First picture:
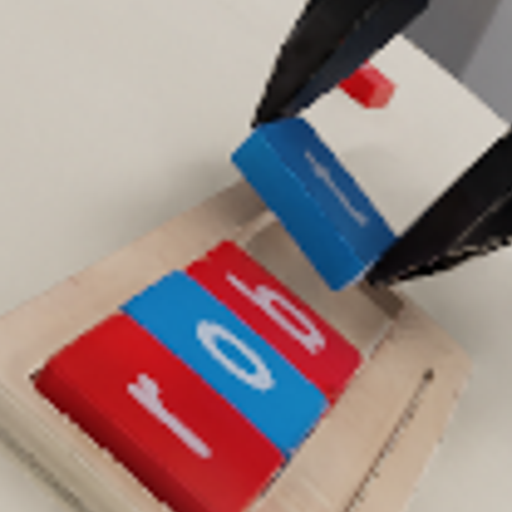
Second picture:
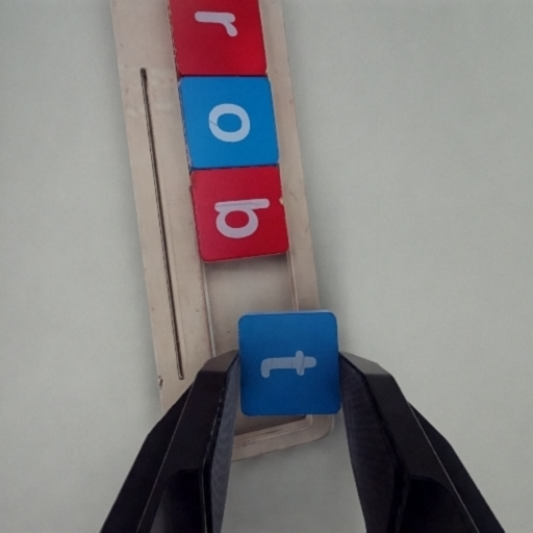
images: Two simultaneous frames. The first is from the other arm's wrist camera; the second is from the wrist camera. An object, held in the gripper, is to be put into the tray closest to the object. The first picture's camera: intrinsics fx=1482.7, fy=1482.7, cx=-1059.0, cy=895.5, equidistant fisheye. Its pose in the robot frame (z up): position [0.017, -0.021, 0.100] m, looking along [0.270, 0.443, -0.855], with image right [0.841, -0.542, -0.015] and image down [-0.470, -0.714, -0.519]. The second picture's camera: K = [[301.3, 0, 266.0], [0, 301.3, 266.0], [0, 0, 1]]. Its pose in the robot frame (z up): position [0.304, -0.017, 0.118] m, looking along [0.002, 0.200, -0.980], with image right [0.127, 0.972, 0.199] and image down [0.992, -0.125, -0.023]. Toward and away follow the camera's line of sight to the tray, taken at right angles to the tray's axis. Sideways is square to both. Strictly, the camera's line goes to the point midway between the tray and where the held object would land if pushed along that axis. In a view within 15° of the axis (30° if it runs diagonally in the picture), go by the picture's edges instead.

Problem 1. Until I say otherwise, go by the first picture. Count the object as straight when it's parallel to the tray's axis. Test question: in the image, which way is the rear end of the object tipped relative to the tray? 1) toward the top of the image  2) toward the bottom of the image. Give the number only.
2
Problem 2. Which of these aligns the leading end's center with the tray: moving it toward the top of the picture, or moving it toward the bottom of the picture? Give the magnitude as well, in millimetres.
Down, 9 mm
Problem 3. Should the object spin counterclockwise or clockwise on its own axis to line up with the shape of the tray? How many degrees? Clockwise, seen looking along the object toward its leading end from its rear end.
Counterclockwise, 5 deg
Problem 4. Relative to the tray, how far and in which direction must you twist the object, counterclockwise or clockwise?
Twist it 5° counterclockwise.
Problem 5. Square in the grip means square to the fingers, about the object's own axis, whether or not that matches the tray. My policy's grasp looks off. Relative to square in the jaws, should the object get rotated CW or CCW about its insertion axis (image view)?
CW
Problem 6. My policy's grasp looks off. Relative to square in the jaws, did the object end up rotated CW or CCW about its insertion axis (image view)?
CCW
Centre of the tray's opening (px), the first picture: (318, 278)
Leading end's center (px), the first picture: (305, 215)
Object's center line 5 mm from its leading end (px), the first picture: (320, 199)
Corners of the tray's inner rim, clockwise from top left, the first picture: (210, 251), (286, 198), (407, 303), (353, 377)
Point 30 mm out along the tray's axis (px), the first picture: (388, 157)
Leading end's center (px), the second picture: (288, 357)
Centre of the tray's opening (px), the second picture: (258, 345)
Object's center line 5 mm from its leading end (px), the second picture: (288, 360)
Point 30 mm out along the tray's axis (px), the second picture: (277, 370)
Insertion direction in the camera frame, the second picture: [-0.20, 0.02, 0.98]
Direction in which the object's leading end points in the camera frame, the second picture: [0.04, 0.06, 1.00]
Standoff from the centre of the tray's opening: 8 mm
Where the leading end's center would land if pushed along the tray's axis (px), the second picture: (282, 351)
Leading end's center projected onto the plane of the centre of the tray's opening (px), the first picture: (287, 245)
